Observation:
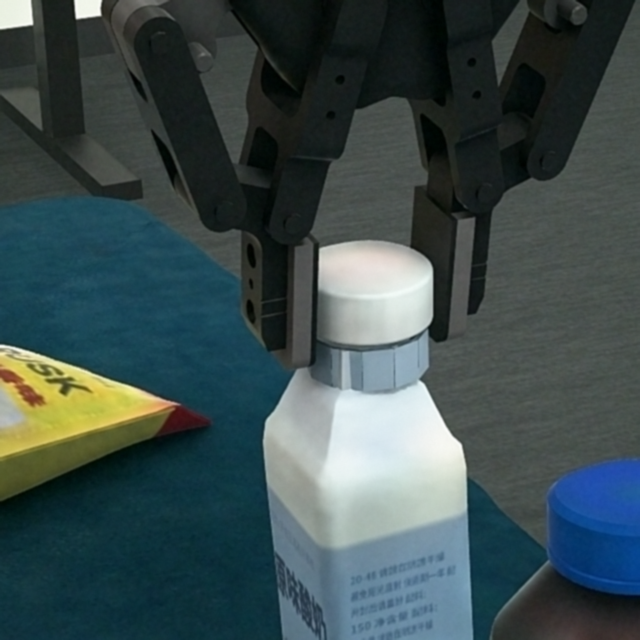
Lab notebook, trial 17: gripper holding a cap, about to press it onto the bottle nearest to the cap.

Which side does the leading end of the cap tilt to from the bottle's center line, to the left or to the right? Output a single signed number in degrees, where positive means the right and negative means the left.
-1

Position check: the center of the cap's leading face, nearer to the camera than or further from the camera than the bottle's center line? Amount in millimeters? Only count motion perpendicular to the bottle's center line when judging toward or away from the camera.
2.2 mm further

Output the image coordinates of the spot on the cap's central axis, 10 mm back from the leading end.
(364, 281)

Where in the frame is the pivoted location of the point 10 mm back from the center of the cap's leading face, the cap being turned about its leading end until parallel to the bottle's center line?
(363, 280)

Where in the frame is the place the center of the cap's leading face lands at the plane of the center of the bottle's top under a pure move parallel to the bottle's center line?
(364, 324)

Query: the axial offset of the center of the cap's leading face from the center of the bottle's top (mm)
2.5

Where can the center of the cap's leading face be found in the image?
(364, 315)

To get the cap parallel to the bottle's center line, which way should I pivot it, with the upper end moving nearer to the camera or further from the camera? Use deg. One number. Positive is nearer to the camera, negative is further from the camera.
-3

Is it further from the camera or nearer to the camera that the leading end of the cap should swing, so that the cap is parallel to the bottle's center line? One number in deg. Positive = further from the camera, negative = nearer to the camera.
-3

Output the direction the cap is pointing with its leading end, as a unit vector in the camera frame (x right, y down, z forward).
[0.01, 0.90, 0.43]

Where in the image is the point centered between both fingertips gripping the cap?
(362, 320)

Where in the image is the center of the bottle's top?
(365, 327)

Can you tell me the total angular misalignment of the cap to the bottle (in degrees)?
3
